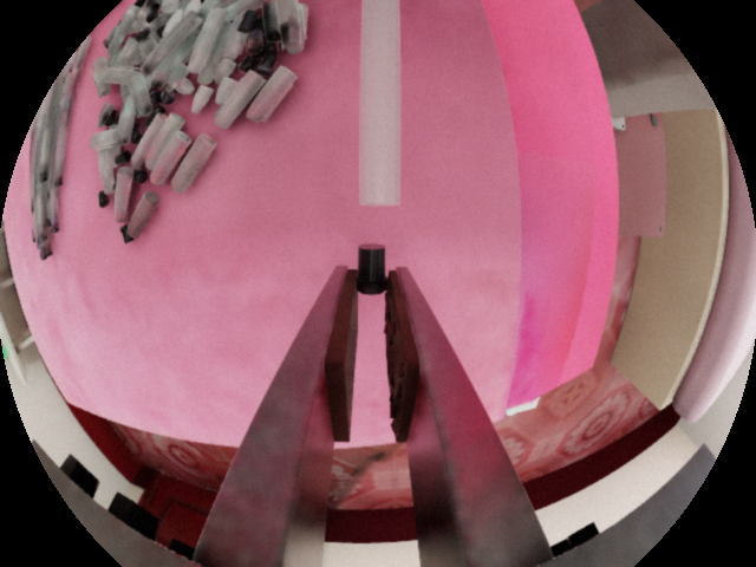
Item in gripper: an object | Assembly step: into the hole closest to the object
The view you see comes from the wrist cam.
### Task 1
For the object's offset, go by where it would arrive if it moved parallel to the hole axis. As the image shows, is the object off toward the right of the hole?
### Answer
No
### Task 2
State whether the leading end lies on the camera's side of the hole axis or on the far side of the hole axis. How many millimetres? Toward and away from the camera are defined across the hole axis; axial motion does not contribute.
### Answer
Hard to tell from this view: somewhere between 7 mm to the camera's side and 10 mm to the far side. A closer look or another angle would help.
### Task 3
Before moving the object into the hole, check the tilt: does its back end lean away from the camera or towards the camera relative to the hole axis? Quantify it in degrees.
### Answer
0°
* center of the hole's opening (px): [379, 204]
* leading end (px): [371, 246]
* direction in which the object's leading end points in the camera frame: [0.01, -0.93, -0.36]
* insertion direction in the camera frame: [0.00, -0.93, -0.36]
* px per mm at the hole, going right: 4.3
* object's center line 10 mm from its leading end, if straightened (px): [371, 283]
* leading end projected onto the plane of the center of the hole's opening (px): [371, 203]
